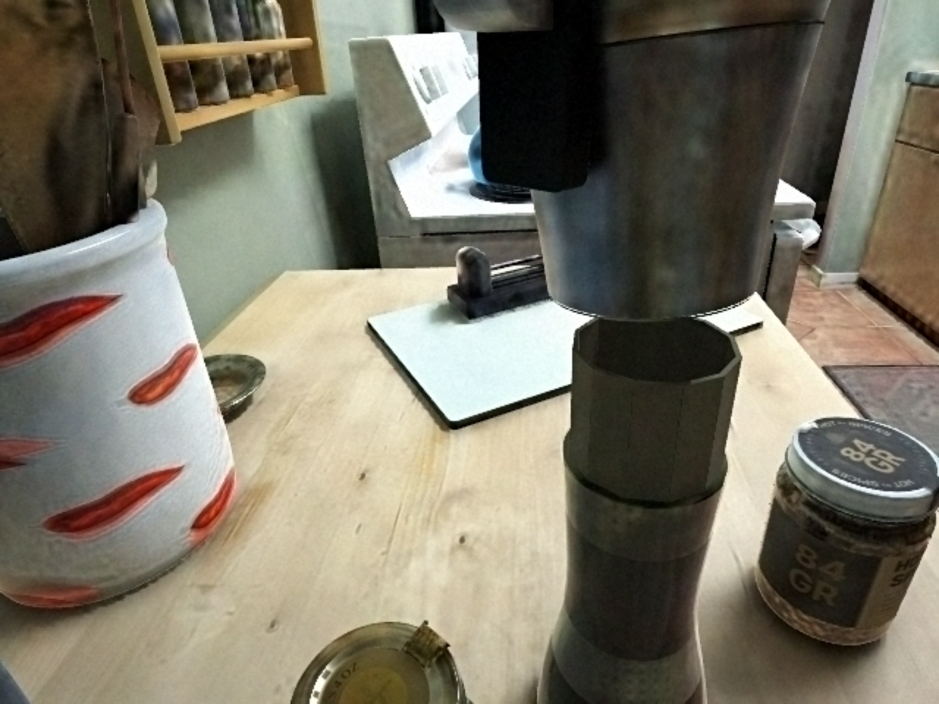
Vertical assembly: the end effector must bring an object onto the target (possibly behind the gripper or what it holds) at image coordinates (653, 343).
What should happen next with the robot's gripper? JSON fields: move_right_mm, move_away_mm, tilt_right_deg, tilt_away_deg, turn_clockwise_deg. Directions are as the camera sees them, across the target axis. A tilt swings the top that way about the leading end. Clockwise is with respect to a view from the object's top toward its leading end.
{"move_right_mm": 2.8, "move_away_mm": 5.0, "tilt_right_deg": 4, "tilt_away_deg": -4, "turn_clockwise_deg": 0}
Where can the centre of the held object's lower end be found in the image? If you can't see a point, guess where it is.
(647,285)
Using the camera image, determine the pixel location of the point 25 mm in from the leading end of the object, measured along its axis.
(649,179)
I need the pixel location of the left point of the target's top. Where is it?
(572,336)
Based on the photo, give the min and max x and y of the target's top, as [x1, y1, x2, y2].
[572, 309, 741, 385]
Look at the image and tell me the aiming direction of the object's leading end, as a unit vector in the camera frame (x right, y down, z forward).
[0.11, 0.91, 0.40]
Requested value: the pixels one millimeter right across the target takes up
4.0
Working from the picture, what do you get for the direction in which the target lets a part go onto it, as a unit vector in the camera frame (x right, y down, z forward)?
[0.06, 0.88, 0.48]
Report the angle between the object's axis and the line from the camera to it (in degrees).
71.6
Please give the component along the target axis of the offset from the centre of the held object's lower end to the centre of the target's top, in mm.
18.2
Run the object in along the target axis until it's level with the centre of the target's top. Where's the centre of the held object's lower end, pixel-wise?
(641,350)
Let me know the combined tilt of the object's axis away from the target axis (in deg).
5.4
